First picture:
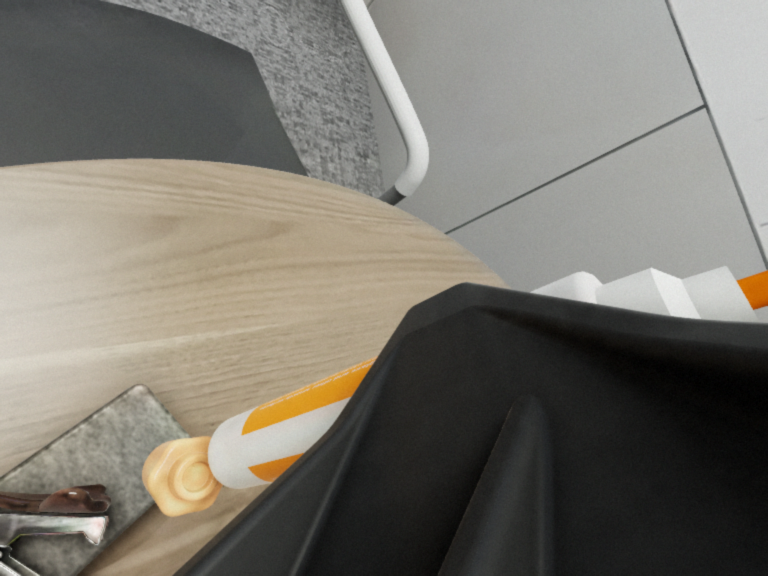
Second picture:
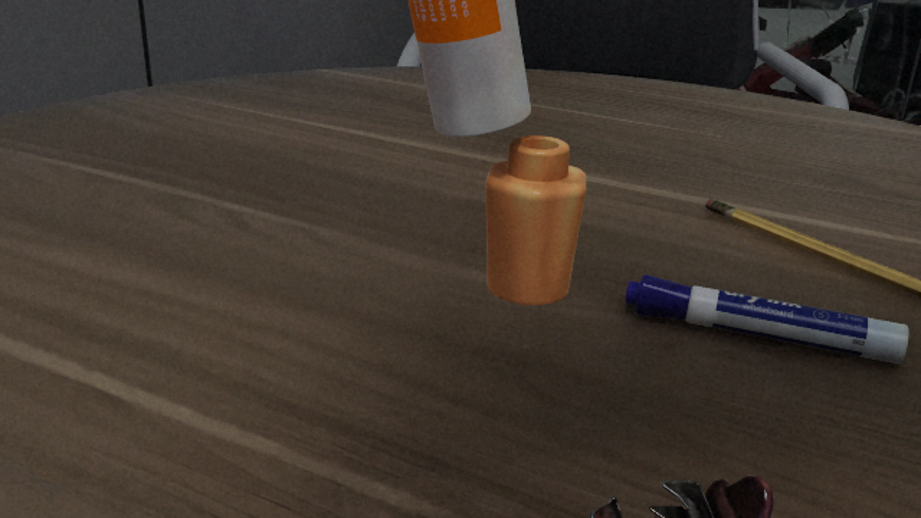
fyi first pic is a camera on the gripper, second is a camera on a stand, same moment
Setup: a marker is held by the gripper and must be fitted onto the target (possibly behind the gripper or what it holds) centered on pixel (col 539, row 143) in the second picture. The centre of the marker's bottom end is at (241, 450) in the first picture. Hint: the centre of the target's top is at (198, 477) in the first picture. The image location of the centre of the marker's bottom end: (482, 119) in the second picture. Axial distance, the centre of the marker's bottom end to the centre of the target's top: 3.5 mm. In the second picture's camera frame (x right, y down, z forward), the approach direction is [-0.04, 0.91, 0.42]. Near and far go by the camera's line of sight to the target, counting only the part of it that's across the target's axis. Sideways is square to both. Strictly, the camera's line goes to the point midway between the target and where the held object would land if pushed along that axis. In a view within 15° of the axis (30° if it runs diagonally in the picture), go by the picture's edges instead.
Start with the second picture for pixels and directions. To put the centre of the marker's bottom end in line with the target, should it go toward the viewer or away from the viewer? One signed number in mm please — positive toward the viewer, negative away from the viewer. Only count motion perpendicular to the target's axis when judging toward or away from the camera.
1.0

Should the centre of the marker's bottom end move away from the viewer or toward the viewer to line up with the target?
toward

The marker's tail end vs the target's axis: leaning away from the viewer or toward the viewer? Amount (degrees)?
toward, 3 degrees

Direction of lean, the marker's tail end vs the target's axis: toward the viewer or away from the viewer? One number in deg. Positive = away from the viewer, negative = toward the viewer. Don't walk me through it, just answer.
-3
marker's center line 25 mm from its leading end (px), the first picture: (297, 433)
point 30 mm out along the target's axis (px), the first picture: (240, 492)
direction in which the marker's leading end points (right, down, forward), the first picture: [-0.71, 0.39, 0.58]
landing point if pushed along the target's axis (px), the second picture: (481, 138)
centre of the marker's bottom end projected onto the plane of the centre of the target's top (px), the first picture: (236, 450)

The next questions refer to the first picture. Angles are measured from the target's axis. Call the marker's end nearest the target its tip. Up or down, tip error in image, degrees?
Down 12°

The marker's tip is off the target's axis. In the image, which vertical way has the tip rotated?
Down
